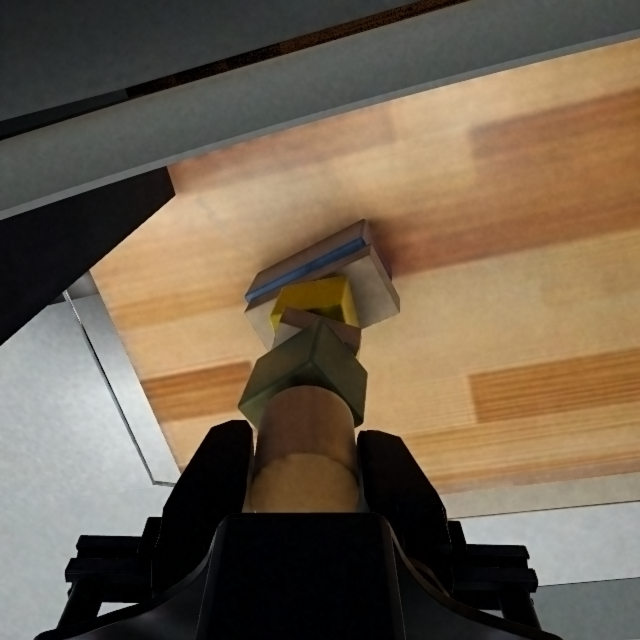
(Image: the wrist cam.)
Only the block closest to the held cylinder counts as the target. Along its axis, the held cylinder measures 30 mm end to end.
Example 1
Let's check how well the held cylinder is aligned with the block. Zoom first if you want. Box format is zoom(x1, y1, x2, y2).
zoom(170, 310, 460, 600)
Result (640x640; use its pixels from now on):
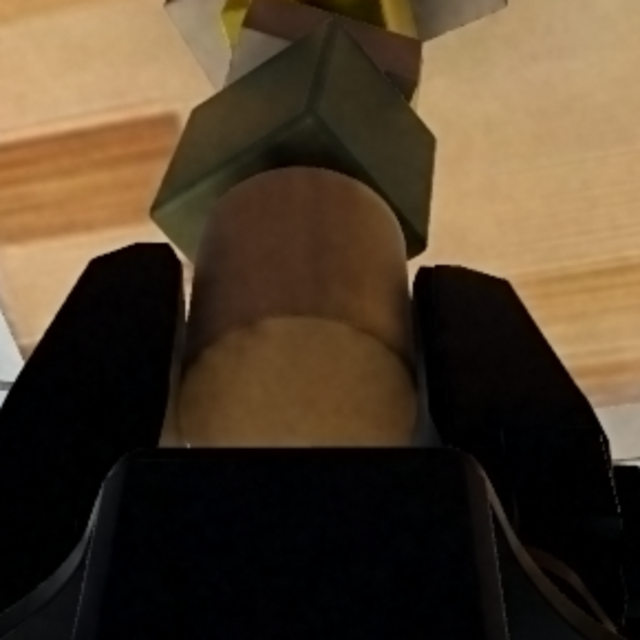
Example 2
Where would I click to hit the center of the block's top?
(285, 234)
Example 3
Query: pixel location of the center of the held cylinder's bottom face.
(301, 252)
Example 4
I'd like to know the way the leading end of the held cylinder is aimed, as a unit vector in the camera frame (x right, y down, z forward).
[-0.01, -0.45, 0.89]
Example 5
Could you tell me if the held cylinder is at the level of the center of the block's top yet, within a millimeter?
No
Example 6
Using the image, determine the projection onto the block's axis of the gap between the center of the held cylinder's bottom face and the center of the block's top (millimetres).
7 mm
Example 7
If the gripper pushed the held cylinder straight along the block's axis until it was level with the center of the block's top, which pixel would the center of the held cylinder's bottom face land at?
(308, 223)
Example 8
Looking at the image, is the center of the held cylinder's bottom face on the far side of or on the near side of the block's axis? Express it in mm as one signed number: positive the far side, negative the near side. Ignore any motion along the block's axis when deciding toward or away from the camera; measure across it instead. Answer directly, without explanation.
-3
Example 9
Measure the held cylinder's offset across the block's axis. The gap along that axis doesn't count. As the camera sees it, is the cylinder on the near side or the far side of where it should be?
the near side
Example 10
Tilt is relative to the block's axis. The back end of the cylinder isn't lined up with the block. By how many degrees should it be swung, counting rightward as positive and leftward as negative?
-7°
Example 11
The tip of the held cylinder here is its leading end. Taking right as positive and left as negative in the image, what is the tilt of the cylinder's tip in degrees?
-7°
